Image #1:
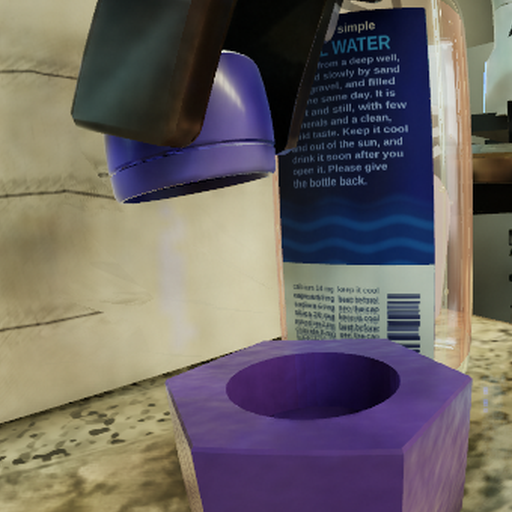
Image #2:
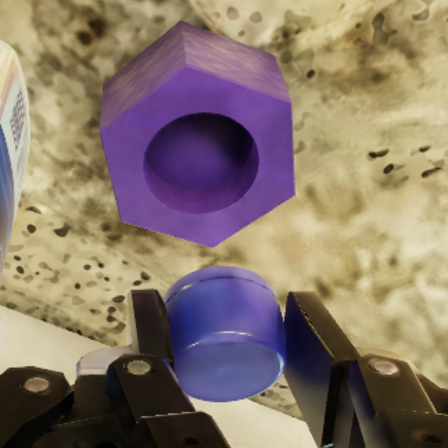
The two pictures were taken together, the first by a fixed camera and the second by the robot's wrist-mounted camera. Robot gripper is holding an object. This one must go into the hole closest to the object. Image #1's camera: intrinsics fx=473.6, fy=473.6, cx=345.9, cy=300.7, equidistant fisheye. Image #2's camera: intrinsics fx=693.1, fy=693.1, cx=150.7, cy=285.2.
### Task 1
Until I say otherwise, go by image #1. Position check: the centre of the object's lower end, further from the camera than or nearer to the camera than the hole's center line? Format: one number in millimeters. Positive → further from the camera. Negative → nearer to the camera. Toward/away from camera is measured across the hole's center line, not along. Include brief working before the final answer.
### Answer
Image #1: leading end at (196, 188), hole at (312, 380)
Image #2: leading end at (217, 303), hole at (201, 166)
Let g be the gap along the axis, d the offset away from image #1's camera, and s the offset to the right in image #1
s ≈ -18.8 mm
In image #1 it looks 34.9 mm out along the axis: 0.93 g + 0.37 d + 0.04 s = 34.9
In image #2 it looks -0.6 mm across the axis (right is positive): -0.97 d - 0.24 s = -0.6
Solving: g = 36.2 mm, d = 5.3 mm
=> 5.3

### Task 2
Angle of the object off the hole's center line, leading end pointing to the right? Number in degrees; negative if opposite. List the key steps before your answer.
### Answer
Leading end at (196, 188)
10 mm back along its center line: (188, 135)
If it were straight, that would be at (194, 133)
The difference has a component of 6.4 px to the left
At about 5.42 px/mm, that's 6.4 / 5.42 = 1.2 mm
Its back end leans asin(1.2 / 10) = 7° that way, so its leading end points to the right
=> 7
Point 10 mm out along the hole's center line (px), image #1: (309, 329)
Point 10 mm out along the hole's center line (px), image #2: (203, 185)
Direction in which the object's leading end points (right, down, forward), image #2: [-0.04, -0.74, 0.68]
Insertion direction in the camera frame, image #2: [-0.02, -0.65, 0.76]
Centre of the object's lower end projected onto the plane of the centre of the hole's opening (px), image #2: (206, 222)
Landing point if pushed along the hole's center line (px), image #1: (213, 379)
